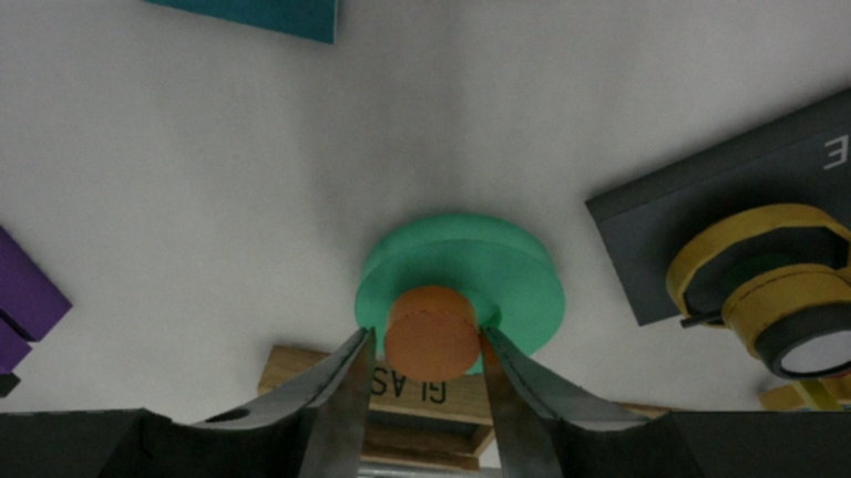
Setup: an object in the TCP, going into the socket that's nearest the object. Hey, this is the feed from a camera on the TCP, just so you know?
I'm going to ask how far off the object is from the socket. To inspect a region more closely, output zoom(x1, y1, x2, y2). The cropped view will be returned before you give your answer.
zoom(300, 180, 560, 440)
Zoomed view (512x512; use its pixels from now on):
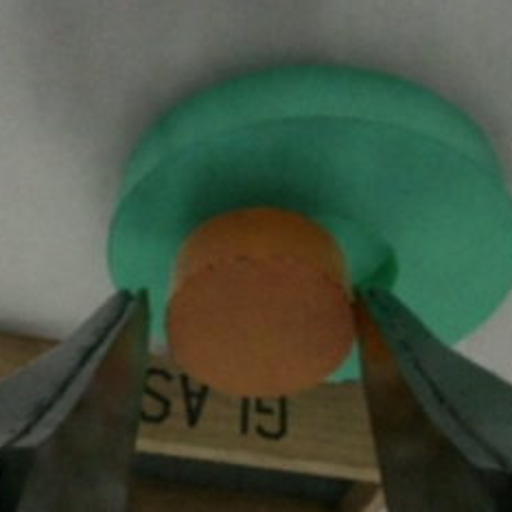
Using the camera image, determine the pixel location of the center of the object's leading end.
(260, 278)
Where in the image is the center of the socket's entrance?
(312, 273)
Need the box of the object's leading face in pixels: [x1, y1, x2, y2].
[172, 206, 348, 342]
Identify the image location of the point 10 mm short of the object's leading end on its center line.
(260, 312)
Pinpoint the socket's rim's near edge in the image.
(312, 216)
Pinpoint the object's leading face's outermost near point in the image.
(256, 206)
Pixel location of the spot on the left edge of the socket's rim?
(227, 274)
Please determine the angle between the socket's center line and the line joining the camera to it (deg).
51.9
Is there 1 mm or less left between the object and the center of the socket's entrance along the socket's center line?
No
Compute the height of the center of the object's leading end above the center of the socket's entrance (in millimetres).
8
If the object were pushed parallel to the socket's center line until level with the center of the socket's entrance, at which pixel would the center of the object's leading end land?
(260, 247)
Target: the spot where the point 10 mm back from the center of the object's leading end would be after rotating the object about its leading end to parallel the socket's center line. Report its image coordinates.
(259, 319)
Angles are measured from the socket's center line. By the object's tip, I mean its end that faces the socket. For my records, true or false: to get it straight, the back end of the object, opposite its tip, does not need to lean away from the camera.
False
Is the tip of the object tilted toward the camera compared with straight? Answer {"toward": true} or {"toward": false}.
{"toward": false}
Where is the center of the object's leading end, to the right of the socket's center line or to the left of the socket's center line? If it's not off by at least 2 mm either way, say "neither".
Left
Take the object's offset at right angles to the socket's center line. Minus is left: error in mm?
-11 mm
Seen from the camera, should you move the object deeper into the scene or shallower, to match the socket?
Deeper
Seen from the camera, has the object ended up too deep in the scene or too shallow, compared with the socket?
Too shallow
